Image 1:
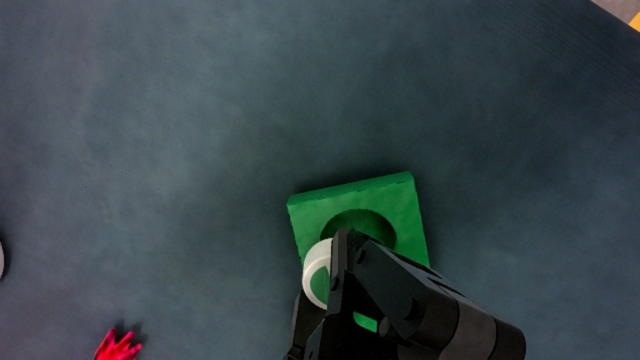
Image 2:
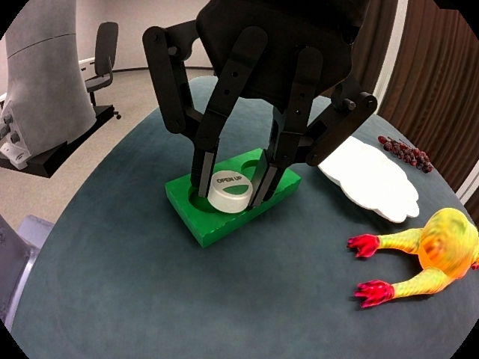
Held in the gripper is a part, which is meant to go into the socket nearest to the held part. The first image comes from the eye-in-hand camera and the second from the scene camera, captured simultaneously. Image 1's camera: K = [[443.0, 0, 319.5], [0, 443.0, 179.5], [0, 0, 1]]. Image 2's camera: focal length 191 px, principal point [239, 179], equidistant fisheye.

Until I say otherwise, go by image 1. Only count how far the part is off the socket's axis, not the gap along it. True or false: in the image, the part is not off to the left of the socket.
False
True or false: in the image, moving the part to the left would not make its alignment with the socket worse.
False
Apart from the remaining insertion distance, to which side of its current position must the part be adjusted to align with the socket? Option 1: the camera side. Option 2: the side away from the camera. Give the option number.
1
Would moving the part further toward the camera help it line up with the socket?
Yes
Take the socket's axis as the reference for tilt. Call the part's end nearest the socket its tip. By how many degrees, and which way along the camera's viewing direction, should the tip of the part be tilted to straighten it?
8.4° away from the camera
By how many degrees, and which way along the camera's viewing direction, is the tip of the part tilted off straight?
8.4° toward the camera
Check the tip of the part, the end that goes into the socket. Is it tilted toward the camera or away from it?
Toward the camera
